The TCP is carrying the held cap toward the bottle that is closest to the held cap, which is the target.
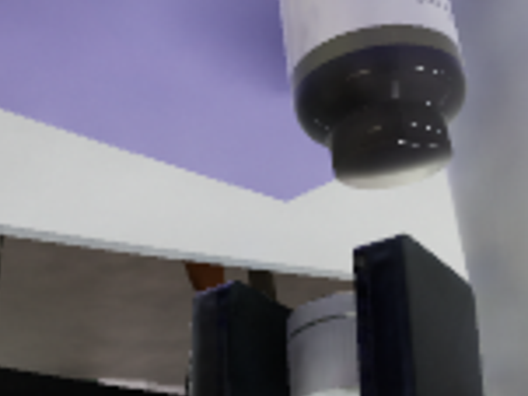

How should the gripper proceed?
Tilt the held cap's rear end 5 degrees to the right and 9 degrees further from the camera, pivoting on its leading end. Move the held cap 7.9 mm to the right and 17.3 mm nearer to the camera. Then push it straight on.
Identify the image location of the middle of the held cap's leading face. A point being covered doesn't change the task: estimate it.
[362, 319]
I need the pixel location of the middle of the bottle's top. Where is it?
[393, 165]
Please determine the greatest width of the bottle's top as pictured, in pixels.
120 px
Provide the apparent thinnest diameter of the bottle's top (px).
48 px
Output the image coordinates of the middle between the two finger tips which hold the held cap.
[332, 290]
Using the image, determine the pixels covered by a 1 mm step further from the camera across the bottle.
3.1
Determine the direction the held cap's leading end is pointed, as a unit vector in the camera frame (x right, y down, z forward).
[-0.08, -0.84, 0.53]
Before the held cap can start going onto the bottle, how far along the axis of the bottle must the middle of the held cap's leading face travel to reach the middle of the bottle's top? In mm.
15.6 mm
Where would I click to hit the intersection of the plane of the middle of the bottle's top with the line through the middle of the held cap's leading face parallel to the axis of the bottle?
[345, 219]
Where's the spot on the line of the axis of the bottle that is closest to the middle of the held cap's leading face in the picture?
[414, 277]
